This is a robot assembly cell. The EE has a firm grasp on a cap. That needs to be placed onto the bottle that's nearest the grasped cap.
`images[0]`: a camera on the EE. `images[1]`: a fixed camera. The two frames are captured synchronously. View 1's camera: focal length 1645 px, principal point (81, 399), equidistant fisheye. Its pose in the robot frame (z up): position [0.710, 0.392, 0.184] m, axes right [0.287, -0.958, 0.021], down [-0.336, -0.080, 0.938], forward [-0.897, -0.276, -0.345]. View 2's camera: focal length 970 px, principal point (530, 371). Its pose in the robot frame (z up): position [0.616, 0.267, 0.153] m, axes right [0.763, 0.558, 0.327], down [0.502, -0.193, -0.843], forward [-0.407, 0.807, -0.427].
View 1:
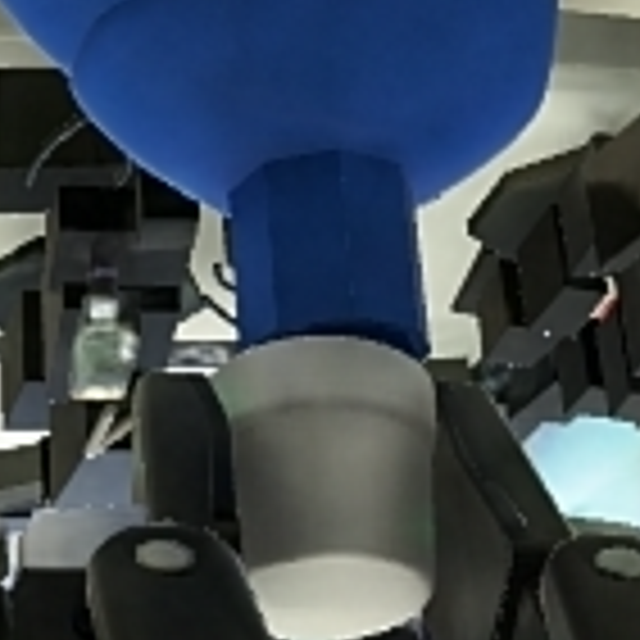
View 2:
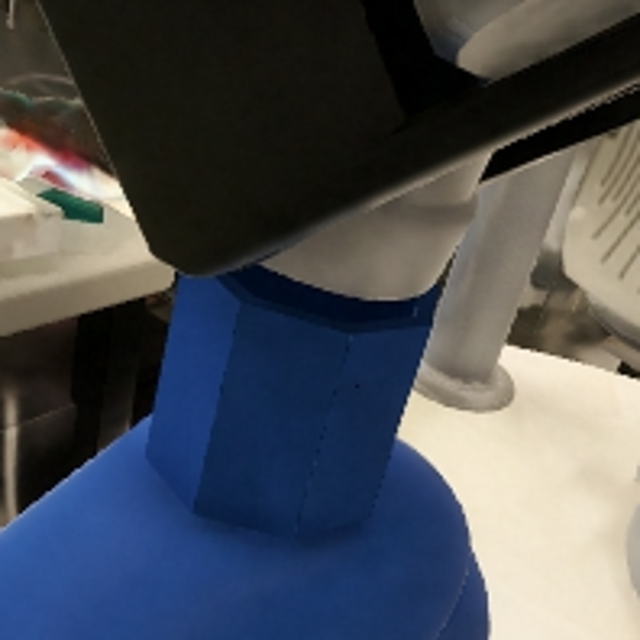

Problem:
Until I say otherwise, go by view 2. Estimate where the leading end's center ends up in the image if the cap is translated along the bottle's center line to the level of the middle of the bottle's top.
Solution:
(285, 241)
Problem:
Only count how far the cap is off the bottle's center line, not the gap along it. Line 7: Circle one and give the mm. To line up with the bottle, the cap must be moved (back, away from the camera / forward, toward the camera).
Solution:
Forward, toward the camera, 3.6 mm
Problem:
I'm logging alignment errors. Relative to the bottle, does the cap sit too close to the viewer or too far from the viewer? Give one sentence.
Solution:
It sits too far from the viewer.
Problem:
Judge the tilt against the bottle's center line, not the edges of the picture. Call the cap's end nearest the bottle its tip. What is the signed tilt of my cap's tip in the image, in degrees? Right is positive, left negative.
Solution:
-12°
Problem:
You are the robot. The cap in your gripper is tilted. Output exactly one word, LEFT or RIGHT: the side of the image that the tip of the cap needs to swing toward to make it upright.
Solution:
RIGHT
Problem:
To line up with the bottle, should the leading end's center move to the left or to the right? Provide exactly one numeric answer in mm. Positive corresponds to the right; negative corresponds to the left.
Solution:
3.2
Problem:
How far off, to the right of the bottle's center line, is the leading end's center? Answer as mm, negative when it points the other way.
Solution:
-3.2
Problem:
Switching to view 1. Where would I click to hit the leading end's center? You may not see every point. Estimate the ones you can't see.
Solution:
(314, 401)
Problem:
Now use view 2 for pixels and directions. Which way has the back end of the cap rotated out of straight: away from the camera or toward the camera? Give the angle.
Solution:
Toward the camera, 3°
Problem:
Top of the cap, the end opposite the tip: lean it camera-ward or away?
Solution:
Away
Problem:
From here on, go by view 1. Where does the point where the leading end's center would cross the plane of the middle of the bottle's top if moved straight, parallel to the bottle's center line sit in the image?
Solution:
(312, 371)
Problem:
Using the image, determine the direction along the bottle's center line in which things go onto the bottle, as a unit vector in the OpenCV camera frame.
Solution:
[-0.02, -0.94, 0.34]
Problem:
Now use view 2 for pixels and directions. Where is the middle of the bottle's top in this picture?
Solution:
(321, 269)
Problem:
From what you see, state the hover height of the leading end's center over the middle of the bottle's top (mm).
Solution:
3.4 mm
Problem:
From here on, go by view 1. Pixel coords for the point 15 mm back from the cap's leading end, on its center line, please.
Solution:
(322, 529)
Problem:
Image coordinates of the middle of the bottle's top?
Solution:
(335, 355)
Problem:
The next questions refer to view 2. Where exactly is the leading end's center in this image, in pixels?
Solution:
(294, 202)
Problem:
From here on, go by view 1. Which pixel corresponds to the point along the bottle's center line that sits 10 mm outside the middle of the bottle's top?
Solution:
(343, 447)
